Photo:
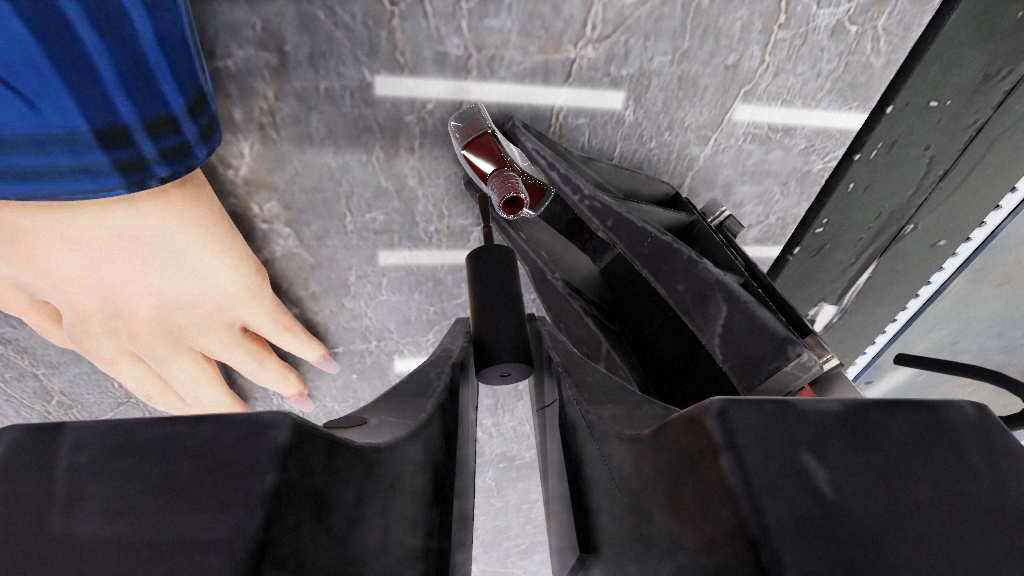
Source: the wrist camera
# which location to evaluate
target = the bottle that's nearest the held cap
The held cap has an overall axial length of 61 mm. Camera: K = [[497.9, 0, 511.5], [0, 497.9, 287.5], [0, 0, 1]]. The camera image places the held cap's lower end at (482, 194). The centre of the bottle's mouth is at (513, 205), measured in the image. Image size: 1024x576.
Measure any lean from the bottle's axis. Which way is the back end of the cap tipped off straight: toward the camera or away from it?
The back end is tipped away from the camera.
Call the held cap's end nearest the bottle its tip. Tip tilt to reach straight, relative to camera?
14° away from the camera.
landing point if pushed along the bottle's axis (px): (482, 192)
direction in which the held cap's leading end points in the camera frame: [-0.12, -0.85, 0.52]
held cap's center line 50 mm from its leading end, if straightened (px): (515, 302)
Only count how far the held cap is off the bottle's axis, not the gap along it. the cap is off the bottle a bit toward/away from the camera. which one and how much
toward, 8.5 mm
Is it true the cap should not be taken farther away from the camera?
No
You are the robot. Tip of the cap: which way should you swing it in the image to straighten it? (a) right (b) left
b
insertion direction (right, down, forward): [-0.20, -0.66, 0.72]
